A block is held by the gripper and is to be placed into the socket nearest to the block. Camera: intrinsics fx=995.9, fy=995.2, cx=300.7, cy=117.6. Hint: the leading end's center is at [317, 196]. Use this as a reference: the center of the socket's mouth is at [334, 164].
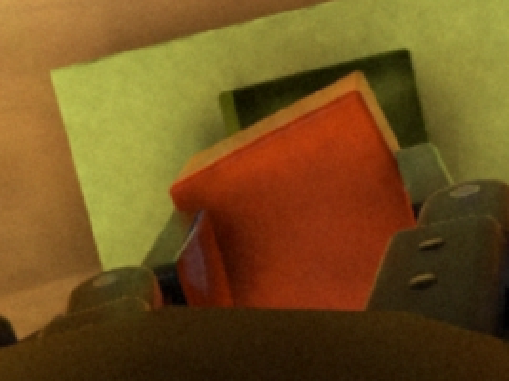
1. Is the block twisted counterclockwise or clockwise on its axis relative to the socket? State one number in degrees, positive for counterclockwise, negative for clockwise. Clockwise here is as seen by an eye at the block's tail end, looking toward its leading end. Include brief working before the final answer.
Across its leading end, its midline runs from [232, 239] to [404, 153]
Matched to the socket, that would run from [223, 218] to [412, 175]
So it's rolled about 14° counterclockwise
Answer: 14
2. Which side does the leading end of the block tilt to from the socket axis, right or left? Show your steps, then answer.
Leading end at [317, 196]
20 mm back along its center line: [313, 222]
If it were straight, that would be at [309, 219]
The difference has a component of 4.0 px right
At about 5.77 px/mm, that's 4.0 / 5.77 = 0.7 mm
Its tail end leans asin(0.7 / 20) = 2° that way, so its leading end points left
Answer: Left
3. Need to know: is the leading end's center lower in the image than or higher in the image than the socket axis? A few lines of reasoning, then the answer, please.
Leading end at [317, 196], socket at [334, 164]
Gap along the axis ≈ 1.3 mm
Pushed straight in, it lands at [317, 195]
Its miss has a component of 31.2 px down in the image
Scale that way ≈ 5.09 px/mm
Offset = 31.2 / 5.09 = 6.1 mm
Answer: Lower
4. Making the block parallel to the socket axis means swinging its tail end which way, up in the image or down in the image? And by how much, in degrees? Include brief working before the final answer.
Leading end at [317, 196]
20 mm back along its center line: [313, 222]
If it were straight, that would be at [309, 219]
The difference has a component of 3.6 px down in the image
At about 5.67 px/mm, that's 3.6 / 5.67 = 0.6 mm
Its tail end leans asin(0.6 / 20) = 2° that way, so its leading end points up in the image
Answer: Up, 2°
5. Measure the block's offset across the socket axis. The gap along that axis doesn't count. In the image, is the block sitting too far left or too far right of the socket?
Left
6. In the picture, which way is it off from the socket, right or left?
left
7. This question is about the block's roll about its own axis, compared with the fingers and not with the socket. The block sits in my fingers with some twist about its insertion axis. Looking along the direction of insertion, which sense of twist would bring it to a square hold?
Clockwise
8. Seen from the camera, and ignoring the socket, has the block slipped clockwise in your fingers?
No
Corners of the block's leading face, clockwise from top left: [187, 158], [360, 68], [447, 235], [276, 320]
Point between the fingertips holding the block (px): [316, 226]
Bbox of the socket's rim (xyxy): [215, 46, 453, 277]
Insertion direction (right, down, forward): [0.08, -0.12, 0.99]
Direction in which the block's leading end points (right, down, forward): [0.05, -0.15, 0.99]
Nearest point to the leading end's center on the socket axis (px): [334, 165]
